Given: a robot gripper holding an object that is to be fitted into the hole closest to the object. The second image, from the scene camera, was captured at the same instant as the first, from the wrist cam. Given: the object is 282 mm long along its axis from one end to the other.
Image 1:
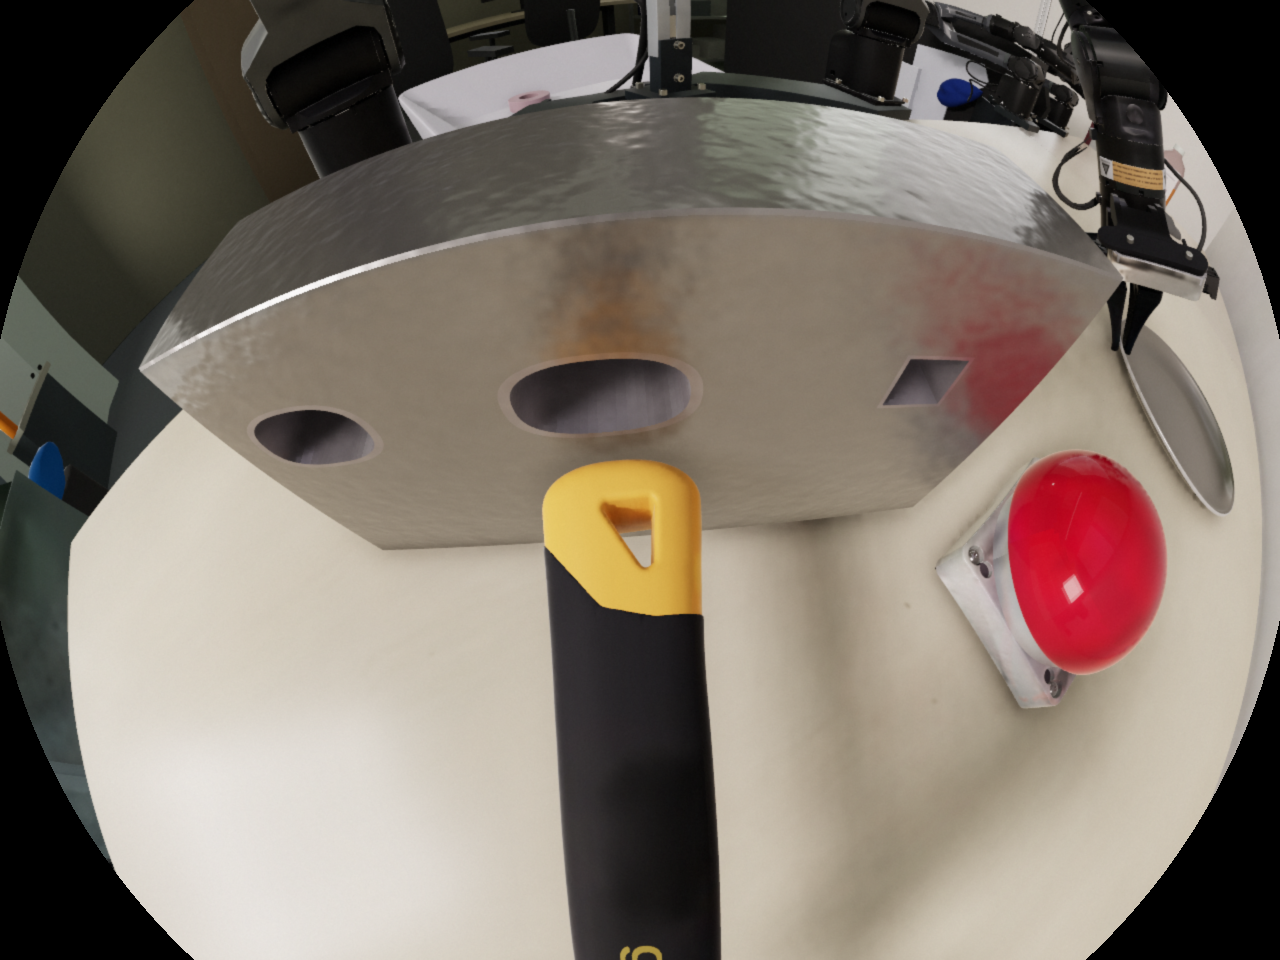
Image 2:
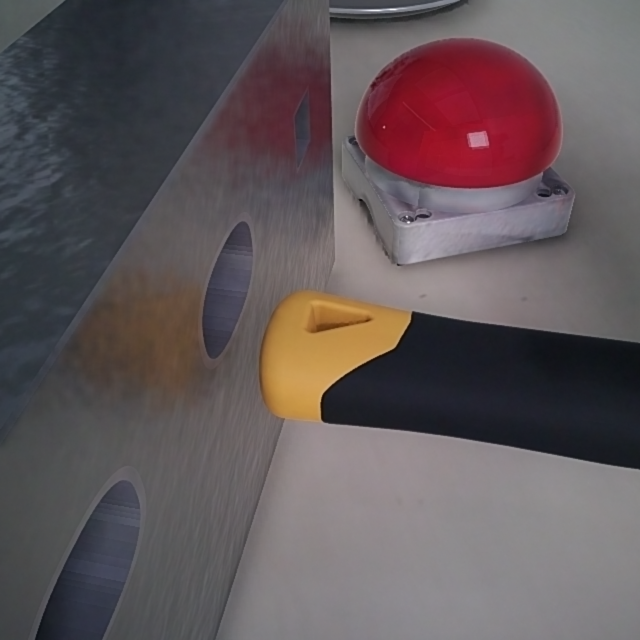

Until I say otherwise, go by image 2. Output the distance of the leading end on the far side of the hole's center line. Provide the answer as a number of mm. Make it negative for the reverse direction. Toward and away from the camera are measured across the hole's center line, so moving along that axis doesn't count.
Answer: 16.0
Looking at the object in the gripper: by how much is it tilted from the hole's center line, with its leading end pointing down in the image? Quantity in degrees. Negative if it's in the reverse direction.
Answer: 0
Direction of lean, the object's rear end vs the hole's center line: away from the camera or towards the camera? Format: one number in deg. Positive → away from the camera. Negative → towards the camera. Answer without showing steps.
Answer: 1
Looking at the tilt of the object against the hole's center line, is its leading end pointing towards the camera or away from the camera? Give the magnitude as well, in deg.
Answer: 1° towards
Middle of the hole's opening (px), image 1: (600, 400)
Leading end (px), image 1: (619, 474)
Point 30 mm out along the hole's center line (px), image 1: (604, 541)
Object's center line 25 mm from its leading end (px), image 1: (626, 578)
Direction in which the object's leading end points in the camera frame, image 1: [-0.07, -0.90, 0.43]
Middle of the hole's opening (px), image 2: (229, 287)
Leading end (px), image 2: (267, 348)
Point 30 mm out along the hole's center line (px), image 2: (356, 303)
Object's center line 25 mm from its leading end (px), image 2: (364, 361)
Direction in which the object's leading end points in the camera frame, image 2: [-0.98, -0.13, 0.16]
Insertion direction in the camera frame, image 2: [-0.98, -0.12, 0.17]
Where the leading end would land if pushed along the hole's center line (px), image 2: (241, 345)
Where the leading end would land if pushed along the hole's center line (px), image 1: (618, 449)
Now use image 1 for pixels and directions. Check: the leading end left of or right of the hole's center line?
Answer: Right
